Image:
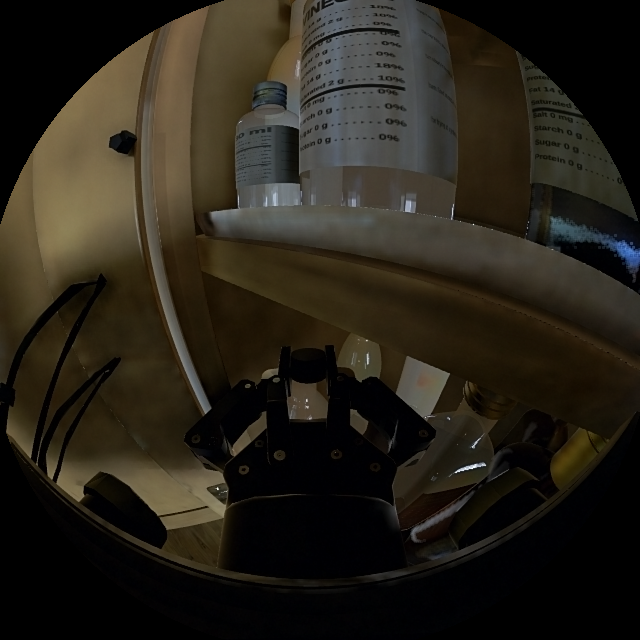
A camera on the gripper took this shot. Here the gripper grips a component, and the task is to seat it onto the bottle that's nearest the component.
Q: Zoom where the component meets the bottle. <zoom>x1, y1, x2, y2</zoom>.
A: <zoom>260, 330, 360, 430</zoom>
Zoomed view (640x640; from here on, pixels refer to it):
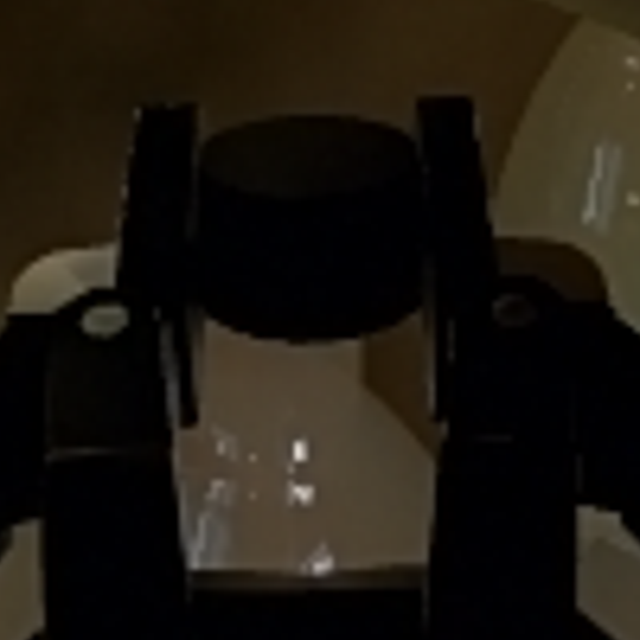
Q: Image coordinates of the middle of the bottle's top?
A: (264, 319)
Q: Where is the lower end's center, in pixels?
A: (312, 289)
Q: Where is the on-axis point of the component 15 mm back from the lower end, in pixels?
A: (308, 181)
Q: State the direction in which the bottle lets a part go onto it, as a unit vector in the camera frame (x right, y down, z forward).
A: [0.00, 0.87, 0.49]
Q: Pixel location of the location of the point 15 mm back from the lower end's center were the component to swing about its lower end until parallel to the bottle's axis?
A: (309, 199)
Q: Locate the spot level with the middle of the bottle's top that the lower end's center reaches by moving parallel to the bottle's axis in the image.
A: (313, 316)
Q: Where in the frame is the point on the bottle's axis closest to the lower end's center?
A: (263, 292)
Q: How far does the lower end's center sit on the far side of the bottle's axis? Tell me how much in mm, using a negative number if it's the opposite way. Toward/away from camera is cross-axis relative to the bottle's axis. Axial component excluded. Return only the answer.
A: 0.1
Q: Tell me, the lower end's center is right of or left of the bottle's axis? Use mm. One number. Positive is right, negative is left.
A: 6.3
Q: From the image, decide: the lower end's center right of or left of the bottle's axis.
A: right
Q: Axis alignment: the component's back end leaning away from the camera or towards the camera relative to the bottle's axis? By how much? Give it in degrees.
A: away, 16 degrees
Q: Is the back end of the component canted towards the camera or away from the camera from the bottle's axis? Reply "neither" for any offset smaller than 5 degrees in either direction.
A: away
